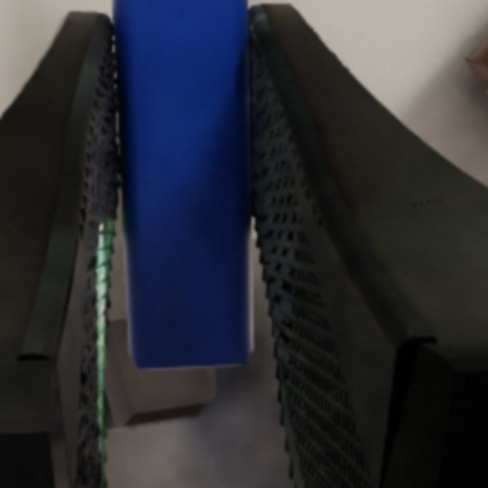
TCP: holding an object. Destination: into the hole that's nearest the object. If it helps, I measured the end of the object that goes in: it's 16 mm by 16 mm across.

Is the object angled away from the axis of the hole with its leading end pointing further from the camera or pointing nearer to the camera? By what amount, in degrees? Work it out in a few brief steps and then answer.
If it were straight, the object would be seen about 42° from end-on
It's seen about 54° from end-on
Its rear end leans 54 - 42 = 12° further from the camera, so its leading end points nearer to the camera
Final answer: nearer, 12 deg
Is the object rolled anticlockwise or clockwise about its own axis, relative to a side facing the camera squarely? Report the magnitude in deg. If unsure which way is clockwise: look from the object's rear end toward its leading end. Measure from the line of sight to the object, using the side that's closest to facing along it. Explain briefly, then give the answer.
Across its leading end, its midline runs from [136, 343] to [240, 338]
Square to the camera, that would run from [136, 341] to [240, 340]
So it's rolled about 3° anticlockwise
Final answer: anticlockwise, 3 deg
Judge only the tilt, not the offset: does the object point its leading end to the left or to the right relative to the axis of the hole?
left
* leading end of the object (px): [188, 340]
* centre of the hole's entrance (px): [150, 365]
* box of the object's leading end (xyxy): [135, 306, 247, 379]
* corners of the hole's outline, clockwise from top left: [89, 324], [207, 305], [219, 411], [86, 432]
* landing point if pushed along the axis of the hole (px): [192, 358]
